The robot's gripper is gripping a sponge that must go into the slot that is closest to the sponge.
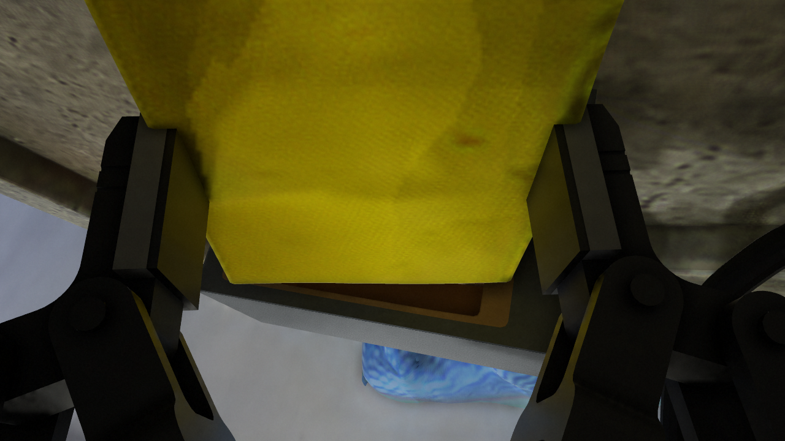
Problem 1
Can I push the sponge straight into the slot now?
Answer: No. Tilt the sponge's rear end 16.8 deg left and 9.3 deg toward the bottom of the picture, pivoting on its leading end. Roll it 16.4 deg clockwise, as seen from its rear end. Move the sponge 0.88 cm left and 0.37 cm toward the top of the picture. Then slide it straight in.
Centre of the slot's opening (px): (358, 268)
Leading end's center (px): (370, 260)
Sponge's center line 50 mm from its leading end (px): (367, 138)
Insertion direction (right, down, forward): [0.27, 0.39, 0.88]
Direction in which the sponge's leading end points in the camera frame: [-0.02, 0.55, 0.84]
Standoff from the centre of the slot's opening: 1.54 cm
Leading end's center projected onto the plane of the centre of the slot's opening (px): (386, 277)
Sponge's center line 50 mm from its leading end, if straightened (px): (291, 177)
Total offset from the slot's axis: 0.96 cm
